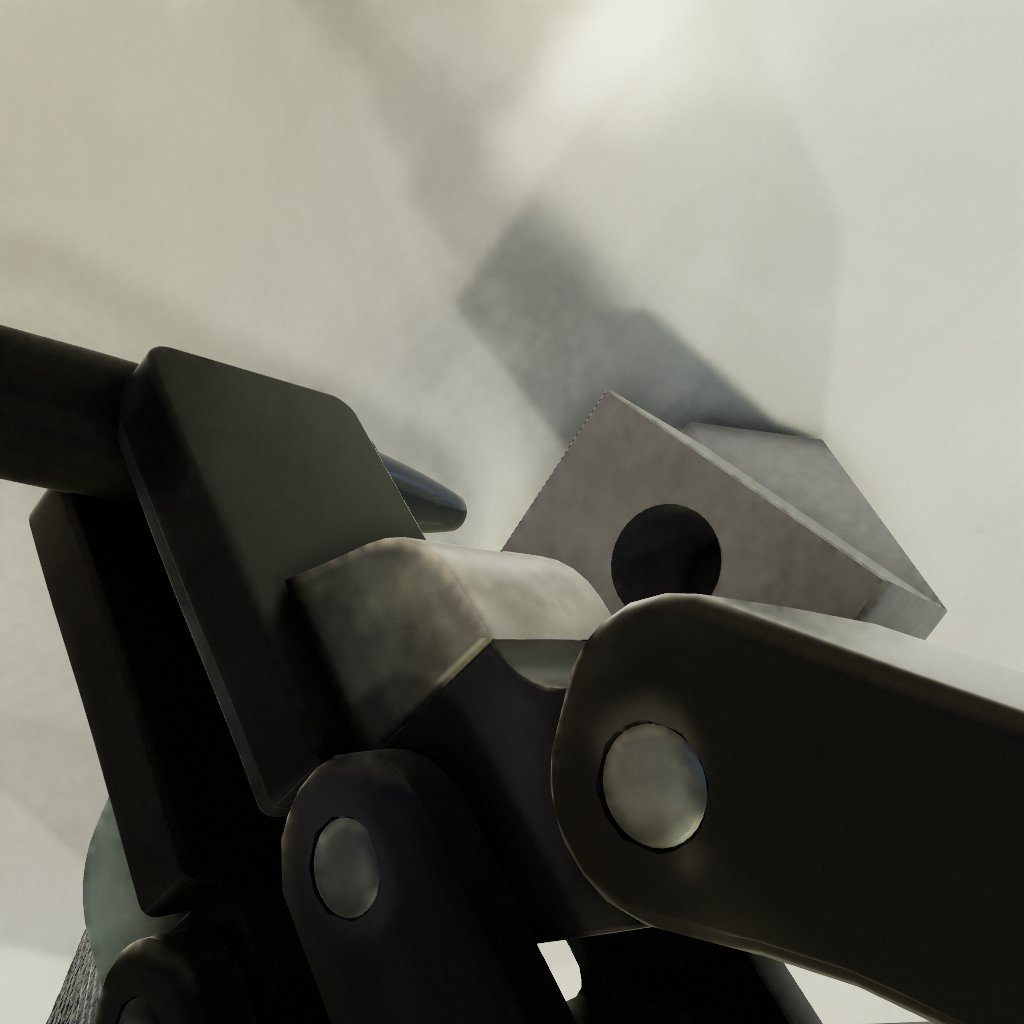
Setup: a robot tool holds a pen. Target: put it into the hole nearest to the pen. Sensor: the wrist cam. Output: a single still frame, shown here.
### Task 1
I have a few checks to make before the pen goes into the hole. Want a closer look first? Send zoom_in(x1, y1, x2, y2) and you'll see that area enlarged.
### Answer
zoom_in(240, 320, 770, 850)
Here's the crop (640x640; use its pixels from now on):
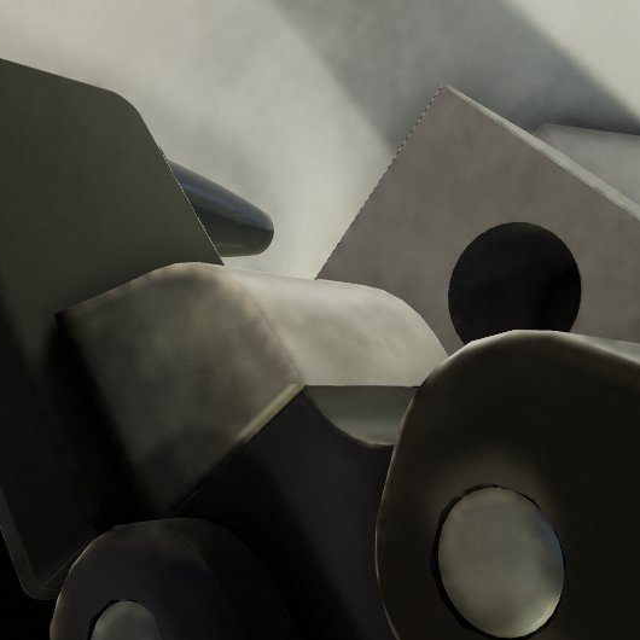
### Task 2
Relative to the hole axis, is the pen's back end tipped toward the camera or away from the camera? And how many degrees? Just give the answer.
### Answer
away, 4 degrees
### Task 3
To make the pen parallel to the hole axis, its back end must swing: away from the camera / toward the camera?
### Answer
toward
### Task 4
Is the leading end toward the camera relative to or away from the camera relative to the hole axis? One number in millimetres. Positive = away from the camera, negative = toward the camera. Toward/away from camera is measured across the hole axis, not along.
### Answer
+11.2
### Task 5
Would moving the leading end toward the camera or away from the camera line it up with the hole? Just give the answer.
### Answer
toward
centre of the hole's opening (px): (512, 293)
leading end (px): (260, 234)
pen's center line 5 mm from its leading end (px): (224, 224)
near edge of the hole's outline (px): (577, 313)
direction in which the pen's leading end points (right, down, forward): [0.62, 0.18, 0.76]
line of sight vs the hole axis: 27 degrees
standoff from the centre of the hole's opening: 32.1 mm
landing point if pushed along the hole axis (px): (425, 283)
